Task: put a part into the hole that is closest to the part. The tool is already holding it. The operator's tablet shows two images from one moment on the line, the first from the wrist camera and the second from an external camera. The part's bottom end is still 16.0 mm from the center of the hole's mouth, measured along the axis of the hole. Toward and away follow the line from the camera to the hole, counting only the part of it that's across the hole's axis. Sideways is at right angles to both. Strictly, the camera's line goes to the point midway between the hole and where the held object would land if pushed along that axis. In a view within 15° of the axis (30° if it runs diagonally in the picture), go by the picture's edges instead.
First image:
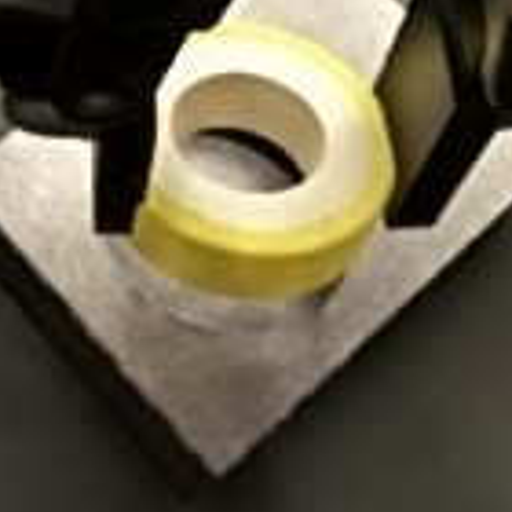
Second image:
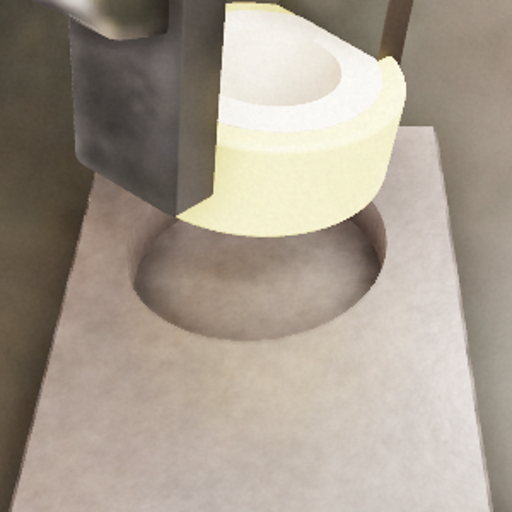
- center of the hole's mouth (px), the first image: (222, 213)
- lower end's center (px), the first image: (234, 184)
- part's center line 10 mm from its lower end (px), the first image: (245, 149)
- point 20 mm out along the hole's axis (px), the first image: (260, 157)
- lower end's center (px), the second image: (255, 154)
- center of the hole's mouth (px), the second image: (257, 241)
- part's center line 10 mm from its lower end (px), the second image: (262, 102)
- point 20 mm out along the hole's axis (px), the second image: (254, 152)
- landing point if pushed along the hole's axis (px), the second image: (257, 223)
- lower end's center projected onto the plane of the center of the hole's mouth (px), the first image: (205, 228)
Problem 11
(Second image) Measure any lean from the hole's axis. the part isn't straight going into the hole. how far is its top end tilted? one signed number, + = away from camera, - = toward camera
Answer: +3°
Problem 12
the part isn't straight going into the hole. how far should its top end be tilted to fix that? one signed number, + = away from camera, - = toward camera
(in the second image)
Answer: -3°
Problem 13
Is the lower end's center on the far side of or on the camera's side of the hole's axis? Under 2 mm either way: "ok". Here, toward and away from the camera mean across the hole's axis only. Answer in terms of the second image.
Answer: far side
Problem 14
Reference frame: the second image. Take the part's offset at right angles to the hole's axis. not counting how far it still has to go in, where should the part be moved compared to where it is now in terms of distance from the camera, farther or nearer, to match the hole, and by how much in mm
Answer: nearer, 4.2 mm
